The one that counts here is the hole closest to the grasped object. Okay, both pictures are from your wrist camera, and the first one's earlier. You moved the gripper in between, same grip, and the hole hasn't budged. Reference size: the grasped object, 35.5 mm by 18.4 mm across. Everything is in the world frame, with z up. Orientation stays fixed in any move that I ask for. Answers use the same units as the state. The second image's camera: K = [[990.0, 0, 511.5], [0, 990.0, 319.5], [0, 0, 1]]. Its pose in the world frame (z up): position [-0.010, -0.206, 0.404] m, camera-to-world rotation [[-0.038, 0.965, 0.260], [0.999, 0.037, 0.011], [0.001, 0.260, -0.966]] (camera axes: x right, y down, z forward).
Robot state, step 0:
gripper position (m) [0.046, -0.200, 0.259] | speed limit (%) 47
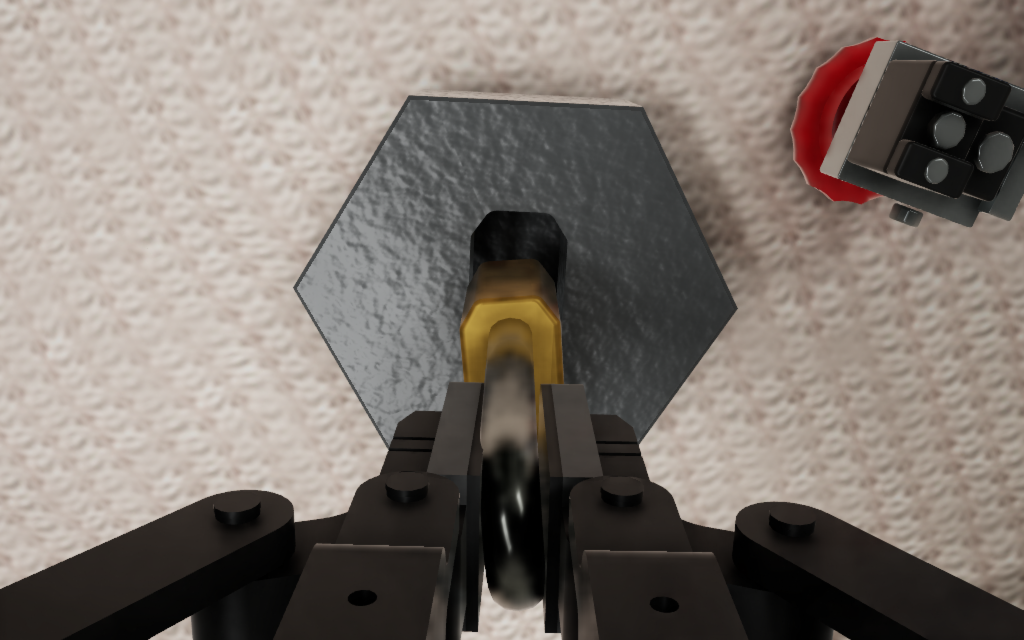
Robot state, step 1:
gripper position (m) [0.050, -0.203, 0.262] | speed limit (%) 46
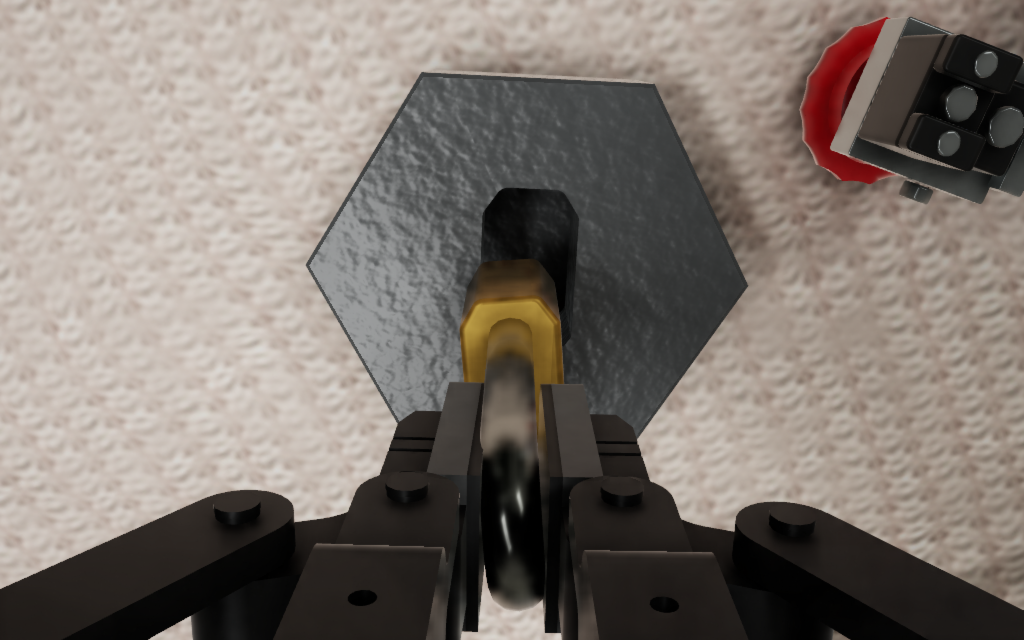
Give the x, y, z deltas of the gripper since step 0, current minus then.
[0.004, -0.003, 0.003]
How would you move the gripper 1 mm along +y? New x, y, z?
[0.050, -0.202, 0.262]
